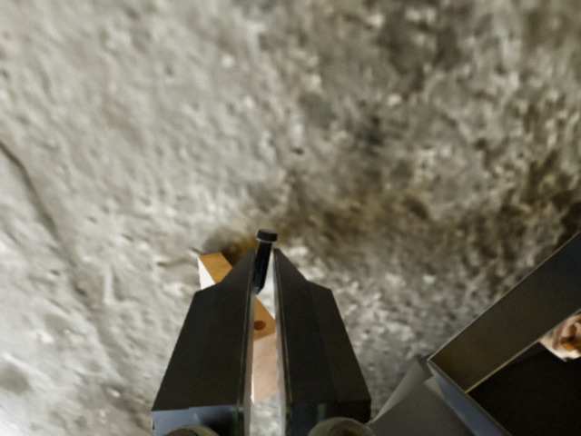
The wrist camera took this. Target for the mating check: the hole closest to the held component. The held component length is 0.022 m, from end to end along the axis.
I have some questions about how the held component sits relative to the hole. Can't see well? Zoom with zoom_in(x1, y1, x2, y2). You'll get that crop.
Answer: zoom_in(130, 200, 340, 410)
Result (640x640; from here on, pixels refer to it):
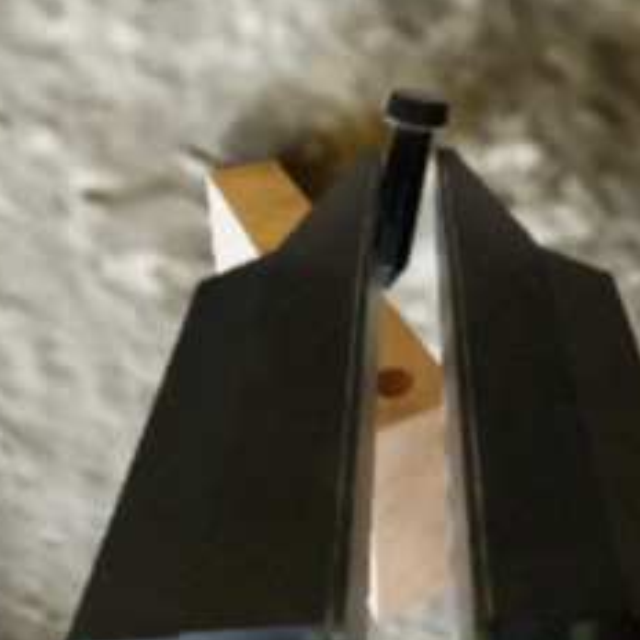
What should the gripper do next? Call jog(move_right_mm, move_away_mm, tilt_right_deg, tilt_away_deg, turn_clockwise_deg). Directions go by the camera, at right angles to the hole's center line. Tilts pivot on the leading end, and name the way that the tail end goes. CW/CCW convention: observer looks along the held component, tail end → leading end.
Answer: jog(0.7, 4.7, -12, -12, 0)
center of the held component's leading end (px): [383, 288]
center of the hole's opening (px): [392, 382]
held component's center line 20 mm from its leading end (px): [416, 113]
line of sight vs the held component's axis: 68°
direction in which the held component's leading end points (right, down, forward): [-0.19, 0.98, 0.11]
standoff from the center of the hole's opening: 16.8 mm
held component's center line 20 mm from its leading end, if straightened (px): [378, 122]
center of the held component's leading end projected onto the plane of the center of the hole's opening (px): [386, 410]
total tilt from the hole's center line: 17°
